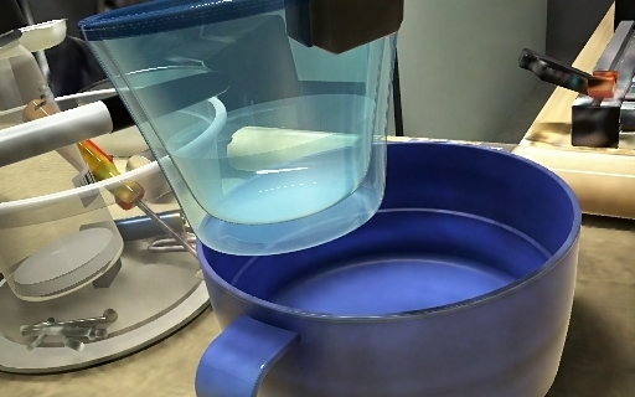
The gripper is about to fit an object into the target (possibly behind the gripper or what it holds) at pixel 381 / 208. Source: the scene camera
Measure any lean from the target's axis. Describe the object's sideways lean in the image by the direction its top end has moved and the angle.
Left, 3.1°
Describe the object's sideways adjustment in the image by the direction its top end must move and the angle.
Right, 3.1°
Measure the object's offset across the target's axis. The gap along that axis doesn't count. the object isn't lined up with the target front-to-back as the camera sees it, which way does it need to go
back, away from the camera
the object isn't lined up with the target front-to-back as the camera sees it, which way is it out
forward, toward the camera
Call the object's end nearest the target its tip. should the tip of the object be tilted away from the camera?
yes
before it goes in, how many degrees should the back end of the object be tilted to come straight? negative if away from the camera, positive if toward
+4.6°
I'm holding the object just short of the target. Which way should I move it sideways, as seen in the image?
Right.
